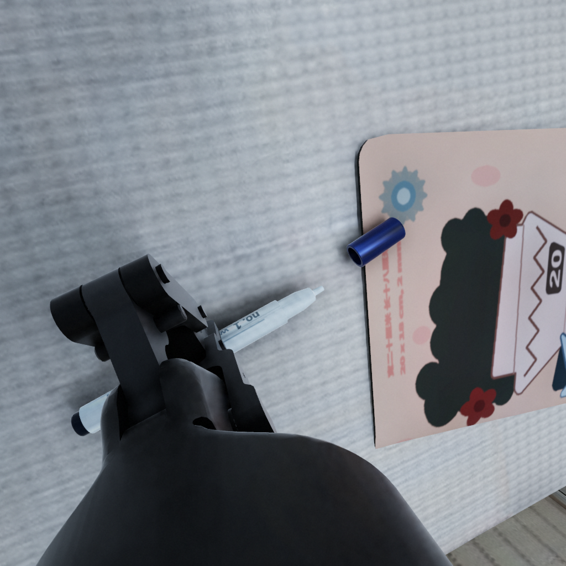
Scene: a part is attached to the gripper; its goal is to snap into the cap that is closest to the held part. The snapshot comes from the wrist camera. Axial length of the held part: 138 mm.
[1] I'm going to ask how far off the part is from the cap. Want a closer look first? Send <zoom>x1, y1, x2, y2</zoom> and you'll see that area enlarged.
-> <zoom>280, 190, 440, 350</zoom>
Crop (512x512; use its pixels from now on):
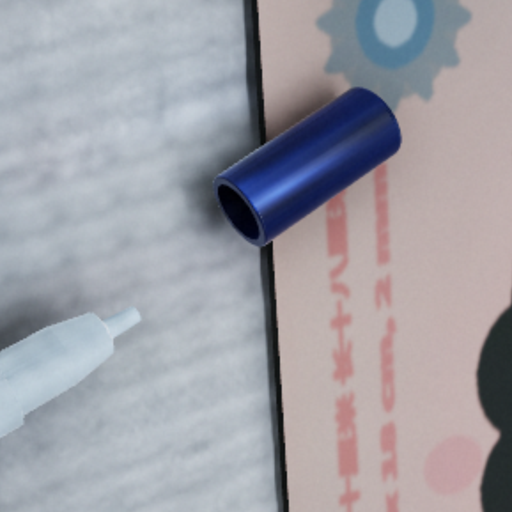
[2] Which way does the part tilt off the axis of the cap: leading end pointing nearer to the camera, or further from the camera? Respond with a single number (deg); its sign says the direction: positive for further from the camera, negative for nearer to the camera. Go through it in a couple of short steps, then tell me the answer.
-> If it were straight, the part would be seen about 77° from end-on
It's seen about 73° from end-on
Its tail end leans 77 - 73 = 4° nearer to the camera, so its leading end points further from the camera
Final answer: 4
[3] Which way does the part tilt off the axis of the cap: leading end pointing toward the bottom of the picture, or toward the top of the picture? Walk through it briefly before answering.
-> Leading end at (136, 313)
20 mm back along its center line: (36, 369)
If it were straight, that would be at (40, 379)
The difference has a component of 10.1 px toward the top of the picture
At about 5.98 px/mm, that's 10.1 / 5.98 = 1.7 mm
Its tail end leans asin(1.7 / 20) = 5° that way, so its leading end points toward the bottom of the picture
Final answer: down
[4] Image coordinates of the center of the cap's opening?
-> (238, 212)
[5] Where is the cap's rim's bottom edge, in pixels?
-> (257, 239)
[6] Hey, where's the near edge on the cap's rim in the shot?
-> (247, 205)
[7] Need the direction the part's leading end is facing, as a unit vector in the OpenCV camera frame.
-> [0.86, -0.47, 0.21]
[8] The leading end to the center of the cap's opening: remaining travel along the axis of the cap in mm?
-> 26.1 mm
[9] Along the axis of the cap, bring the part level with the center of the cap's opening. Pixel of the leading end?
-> (257, 230)
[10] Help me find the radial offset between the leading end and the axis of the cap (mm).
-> 5.2 mm
